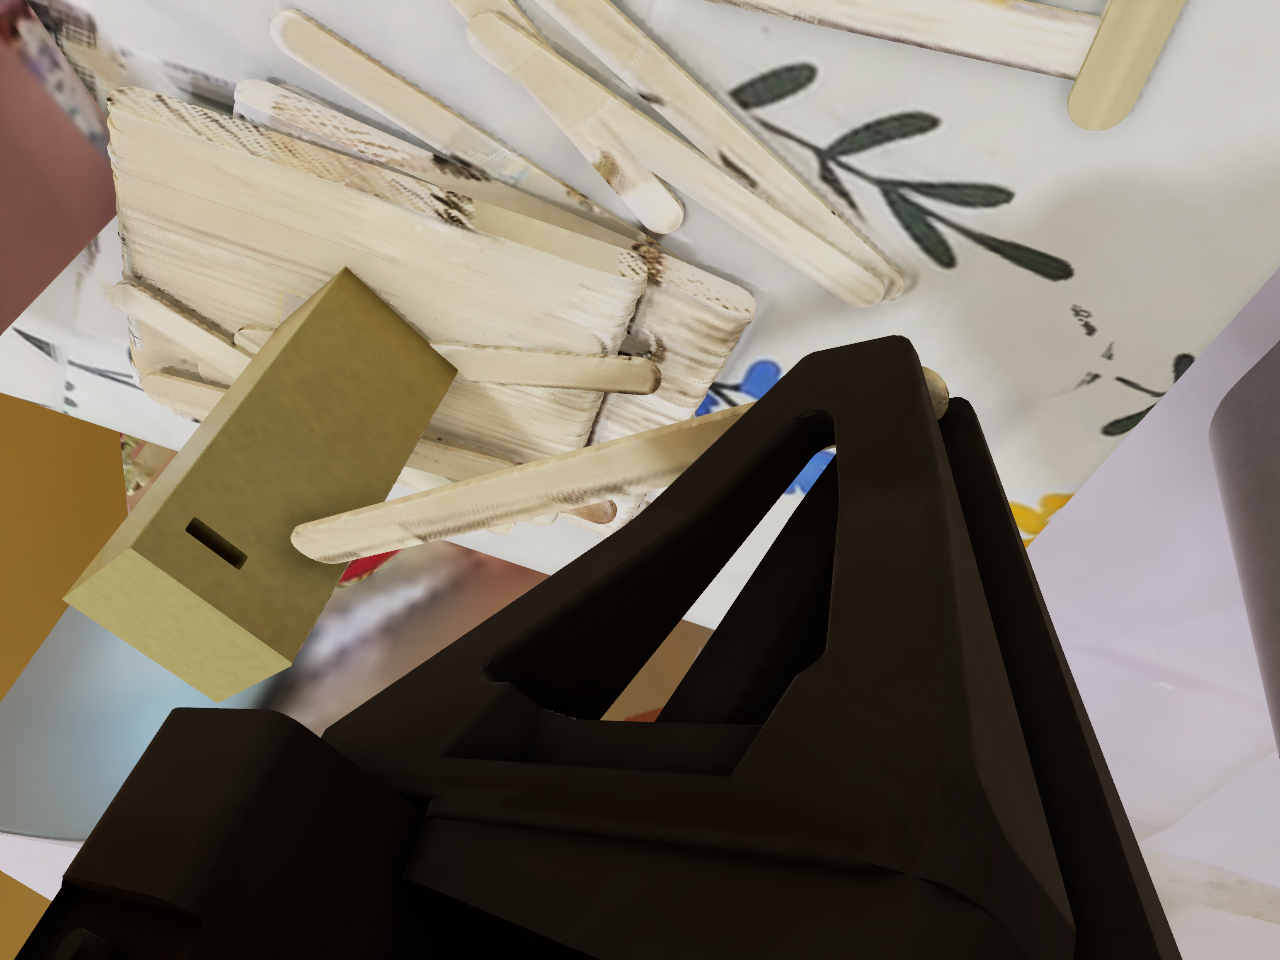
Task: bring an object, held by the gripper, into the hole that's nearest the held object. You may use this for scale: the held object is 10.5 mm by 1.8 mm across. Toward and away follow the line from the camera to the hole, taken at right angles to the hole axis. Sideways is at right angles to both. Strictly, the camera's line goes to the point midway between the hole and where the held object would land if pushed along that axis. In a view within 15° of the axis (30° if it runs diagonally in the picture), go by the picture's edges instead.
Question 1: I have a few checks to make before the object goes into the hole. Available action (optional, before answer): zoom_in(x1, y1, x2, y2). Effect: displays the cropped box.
zoom_in(140, 360, 530, 750)
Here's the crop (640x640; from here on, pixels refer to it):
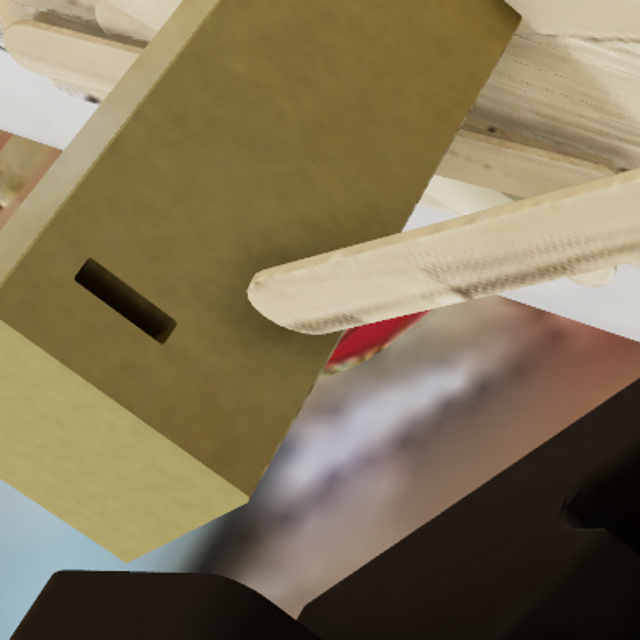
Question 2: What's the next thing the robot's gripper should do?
Tilt the object's rear end 11.6° up in the image, pivoting on its leading end. Roll it 7.7° clockwise, as seen from its rear end. Move the object 9 mm up in the image and 6 mm towards the camera. Then slide it straight in.
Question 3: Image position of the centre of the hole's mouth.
[126, 301]
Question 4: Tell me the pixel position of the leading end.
[265, 309]
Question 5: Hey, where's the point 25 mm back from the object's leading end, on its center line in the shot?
[419, 270]
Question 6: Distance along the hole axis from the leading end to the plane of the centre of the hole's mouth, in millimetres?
11 mm
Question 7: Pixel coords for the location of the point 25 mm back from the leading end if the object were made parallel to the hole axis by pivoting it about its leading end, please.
[393, 230]
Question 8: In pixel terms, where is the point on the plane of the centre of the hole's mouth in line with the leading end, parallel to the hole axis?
[213, 341]
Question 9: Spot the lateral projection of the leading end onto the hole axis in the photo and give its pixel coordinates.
[177, 266]
